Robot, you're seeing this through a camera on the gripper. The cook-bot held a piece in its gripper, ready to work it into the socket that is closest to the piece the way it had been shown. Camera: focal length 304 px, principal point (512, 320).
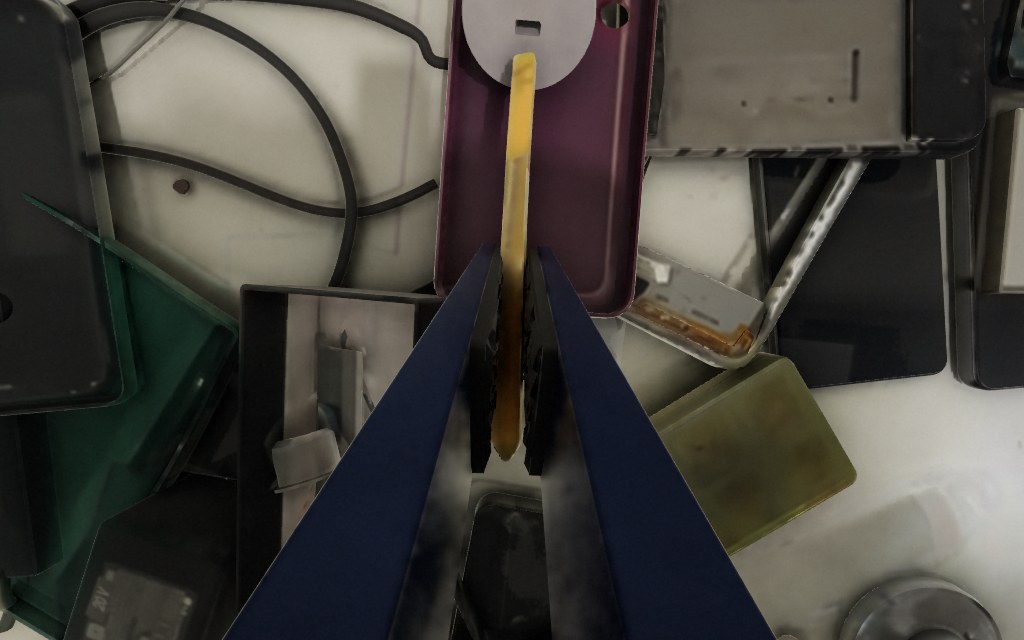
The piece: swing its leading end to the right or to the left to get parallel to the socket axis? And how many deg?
Right, 1°
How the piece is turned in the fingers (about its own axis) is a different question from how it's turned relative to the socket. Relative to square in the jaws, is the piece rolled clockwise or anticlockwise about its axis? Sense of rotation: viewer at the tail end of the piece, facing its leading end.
Anticlockwise
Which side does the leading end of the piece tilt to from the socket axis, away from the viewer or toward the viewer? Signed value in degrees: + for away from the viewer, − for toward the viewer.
-2
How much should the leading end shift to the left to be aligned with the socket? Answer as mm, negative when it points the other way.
0
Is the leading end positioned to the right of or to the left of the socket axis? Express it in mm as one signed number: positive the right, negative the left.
0
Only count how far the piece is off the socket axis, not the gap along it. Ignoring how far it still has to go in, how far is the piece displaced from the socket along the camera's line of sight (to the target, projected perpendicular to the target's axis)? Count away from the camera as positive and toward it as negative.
+4 mm
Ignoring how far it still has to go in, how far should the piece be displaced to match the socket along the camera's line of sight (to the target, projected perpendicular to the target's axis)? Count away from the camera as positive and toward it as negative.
-4 mm
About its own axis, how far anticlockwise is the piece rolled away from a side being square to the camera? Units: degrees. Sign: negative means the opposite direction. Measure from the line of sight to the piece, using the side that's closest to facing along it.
17
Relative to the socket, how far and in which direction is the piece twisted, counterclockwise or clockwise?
It's twisted 17° counterclockwise.
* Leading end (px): (524, 57)
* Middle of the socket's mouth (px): (527, 28)
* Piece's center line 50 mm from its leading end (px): (516, 211)
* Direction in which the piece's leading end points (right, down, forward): [0.05, -0.98, 0.20]
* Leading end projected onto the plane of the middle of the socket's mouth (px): (525, 44)
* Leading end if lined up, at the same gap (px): (526, 41)
